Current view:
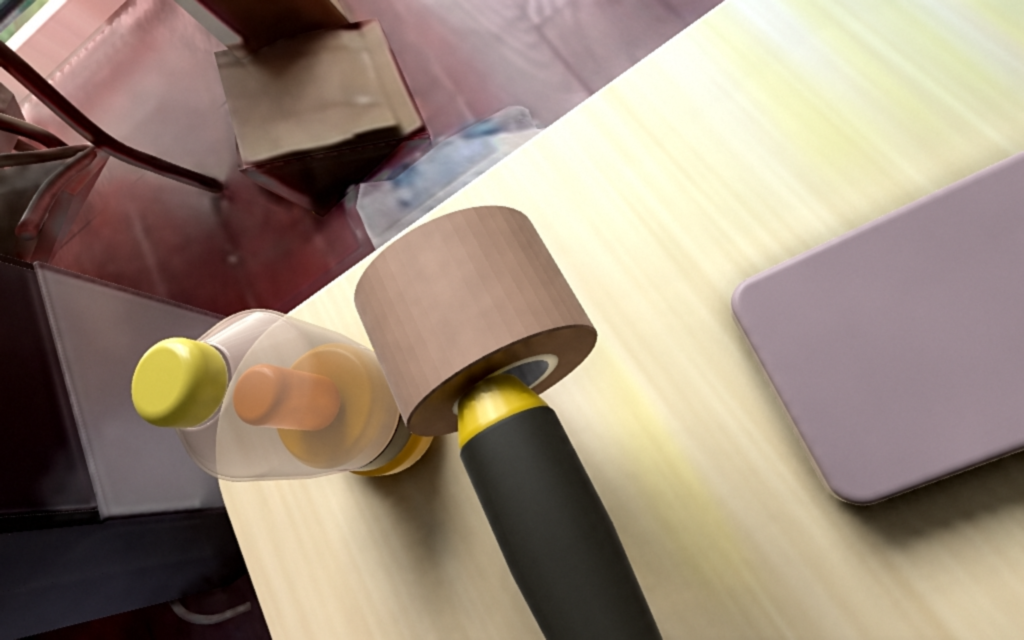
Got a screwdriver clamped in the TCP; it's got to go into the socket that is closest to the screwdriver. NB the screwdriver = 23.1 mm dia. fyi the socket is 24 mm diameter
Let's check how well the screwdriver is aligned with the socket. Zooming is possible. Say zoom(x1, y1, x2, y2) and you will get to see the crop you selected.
zoom(260, 210, 690, 640)
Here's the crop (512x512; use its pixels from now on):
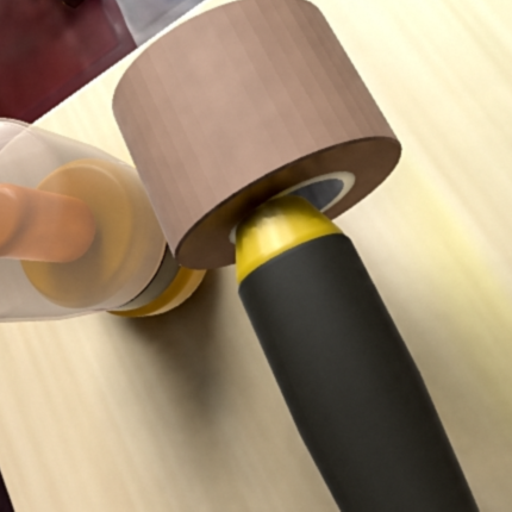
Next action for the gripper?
Shift the screwdriver 0.46 cm to the right and 1.25 cm away from the viewer. Then guide it straight in.
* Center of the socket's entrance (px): x=293, y=209
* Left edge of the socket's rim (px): x=241, y=236
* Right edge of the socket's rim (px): x=344, y=183
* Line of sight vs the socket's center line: 74°
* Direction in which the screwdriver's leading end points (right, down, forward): [-0.43, -0.82, 0.36]
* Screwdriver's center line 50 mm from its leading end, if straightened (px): x=394, y=465
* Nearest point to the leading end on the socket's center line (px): x=294, y=212
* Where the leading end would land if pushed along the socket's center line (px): x=264, y=204
